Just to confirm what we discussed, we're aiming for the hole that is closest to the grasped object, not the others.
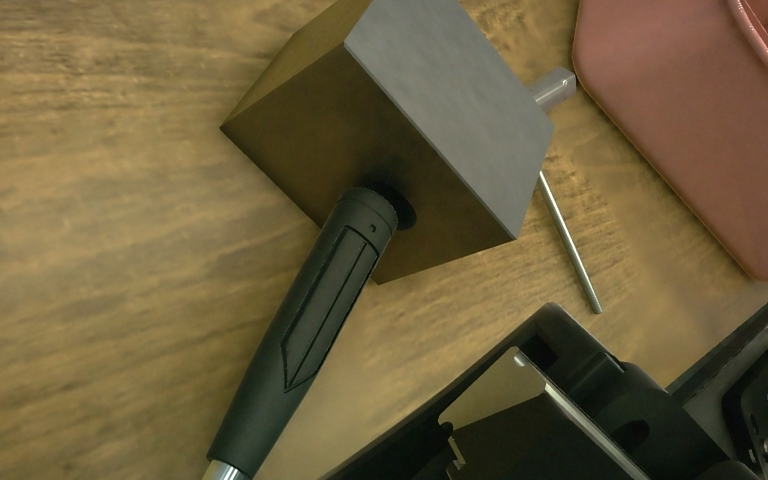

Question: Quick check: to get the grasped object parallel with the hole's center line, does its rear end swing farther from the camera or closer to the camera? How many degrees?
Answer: 7° closer

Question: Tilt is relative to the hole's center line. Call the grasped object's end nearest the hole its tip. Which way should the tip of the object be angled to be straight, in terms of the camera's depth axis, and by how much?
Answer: Away from the camera, 7°

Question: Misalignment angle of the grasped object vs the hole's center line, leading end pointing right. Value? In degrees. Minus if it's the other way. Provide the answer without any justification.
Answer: 1
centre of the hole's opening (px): (387, 206)
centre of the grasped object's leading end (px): (372, 204)
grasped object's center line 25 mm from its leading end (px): (335, 272)
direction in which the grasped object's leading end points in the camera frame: [0.40, -0.76, 0.52]
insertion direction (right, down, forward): [0.35, -0.70, 0.62]
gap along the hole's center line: 2.0 mm
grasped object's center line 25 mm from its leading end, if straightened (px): (339, 267)
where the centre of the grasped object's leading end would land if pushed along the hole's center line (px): (375, 199)
